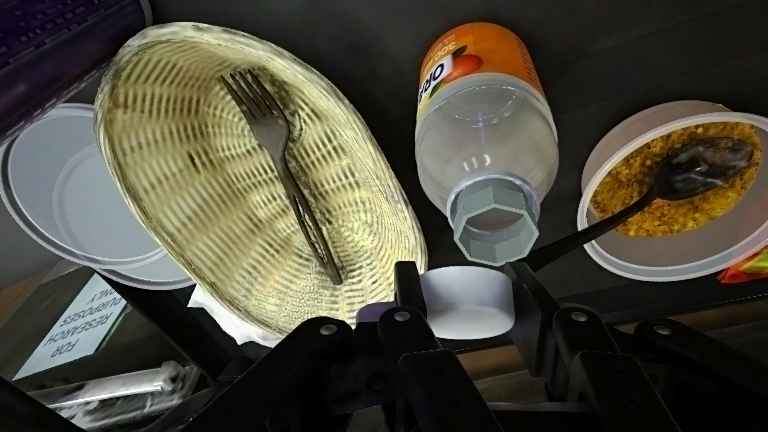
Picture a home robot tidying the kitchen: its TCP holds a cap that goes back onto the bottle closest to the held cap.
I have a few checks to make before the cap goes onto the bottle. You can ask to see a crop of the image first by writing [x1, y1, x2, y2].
[360, 140, 590, 370]
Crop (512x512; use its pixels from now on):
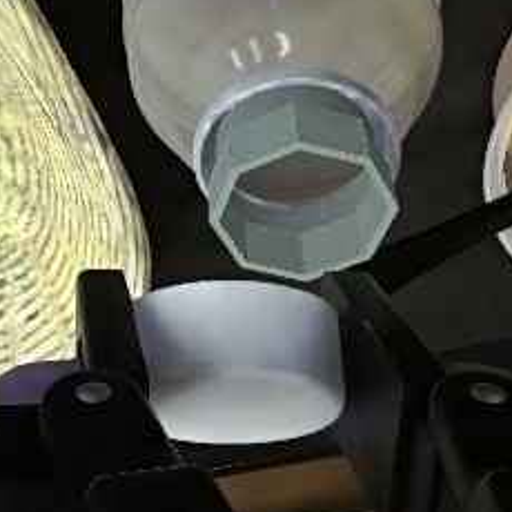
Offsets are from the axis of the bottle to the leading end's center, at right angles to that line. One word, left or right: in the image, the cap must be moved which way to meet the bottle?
right
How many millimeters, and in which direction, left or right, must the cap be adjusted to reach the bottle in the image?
13 mm, right
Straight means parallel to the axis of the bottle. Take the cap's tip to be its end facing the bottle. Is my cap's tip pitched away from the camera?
No.
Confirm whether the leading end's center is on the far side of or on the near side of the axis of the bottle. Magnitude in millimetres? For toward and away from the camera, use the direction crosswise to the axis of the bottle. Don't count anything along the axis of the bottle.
far side, 9 mm
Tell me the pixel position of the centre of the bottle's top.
(303, 216)
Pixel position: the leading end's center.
(225, 324)
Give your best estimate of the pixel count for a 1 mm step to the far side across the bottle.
4.8
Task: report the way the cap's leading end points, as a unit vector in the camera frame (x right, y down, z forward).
[0.05, -0.87, 0.50]
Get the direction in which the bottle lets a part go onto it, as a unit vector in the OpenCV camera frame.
[0.08, -0.62, 0.78]
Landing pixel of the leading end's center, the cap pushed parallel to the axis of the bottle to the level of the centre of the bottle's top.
(222, 266)
